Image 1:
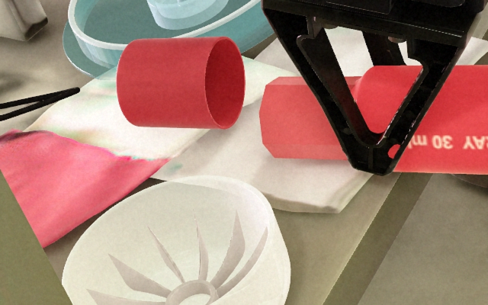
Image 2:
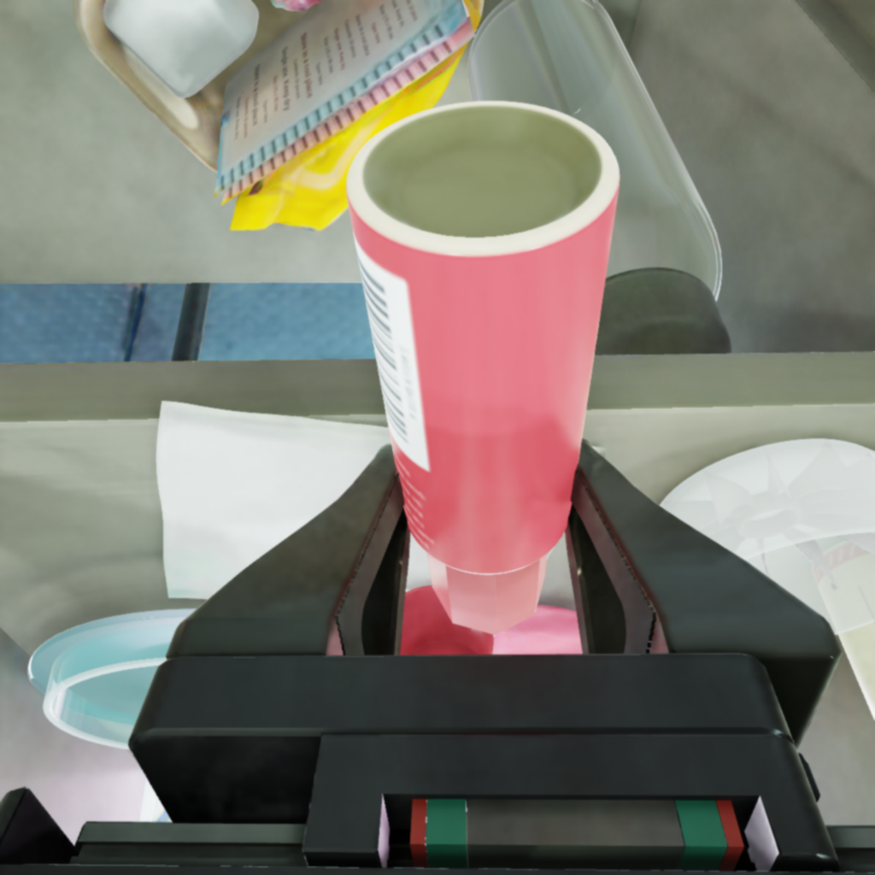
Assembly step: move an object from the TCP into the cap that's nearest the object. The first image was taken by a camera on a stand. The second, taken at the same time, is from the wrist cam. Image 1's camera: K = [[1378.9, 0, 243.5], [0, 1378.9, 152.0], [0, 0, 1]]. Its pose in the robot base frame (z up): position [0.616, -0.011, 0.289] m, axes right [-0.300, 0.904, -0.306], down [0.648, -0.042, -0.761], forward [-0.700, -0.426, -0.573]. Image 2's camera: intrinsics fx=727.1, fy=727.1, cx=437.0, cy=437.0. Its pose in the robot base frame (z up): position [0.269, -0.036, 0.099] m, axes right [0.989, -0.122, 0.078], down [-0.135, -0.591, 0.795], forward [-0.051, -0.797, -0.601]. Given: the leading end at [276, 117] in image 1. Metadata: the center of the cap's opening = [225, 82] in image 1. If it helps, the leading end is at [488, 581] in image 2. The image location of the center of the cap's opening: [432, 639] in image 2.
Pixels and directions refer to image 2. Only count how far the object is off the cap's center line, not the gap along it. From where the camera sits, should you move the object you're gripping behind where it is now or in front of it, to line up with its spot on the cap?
In front
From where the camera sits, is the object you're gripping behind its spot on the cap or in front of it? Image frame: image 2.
Behind
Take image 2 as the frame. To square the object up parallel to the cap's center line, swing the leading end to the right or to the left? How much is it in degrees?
right, 1°
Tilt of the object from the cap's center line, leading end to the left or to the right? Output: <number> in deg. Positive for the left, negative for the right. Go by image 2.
1
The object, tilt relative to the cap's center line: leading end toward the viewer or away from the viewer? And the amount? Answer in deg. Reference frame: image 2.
0°
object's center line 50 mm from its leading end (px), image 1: [412, 118]
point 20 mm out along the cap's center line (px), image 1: [275, 82]
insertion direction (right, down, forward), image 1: [-0.90, -0.02, 0.44]
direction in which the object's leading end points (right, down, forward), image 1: [-0.89, -0.02, 0.45]
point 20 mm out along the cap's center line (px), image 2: [426, 607]
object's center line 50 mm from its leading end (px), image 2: [486, 463]
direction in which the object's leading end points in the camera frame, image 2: [0.06, 0.62, 0.78]
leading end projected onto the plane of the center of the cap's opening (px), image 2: [490, 625]
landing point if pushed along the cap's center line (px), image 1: [210, 116]
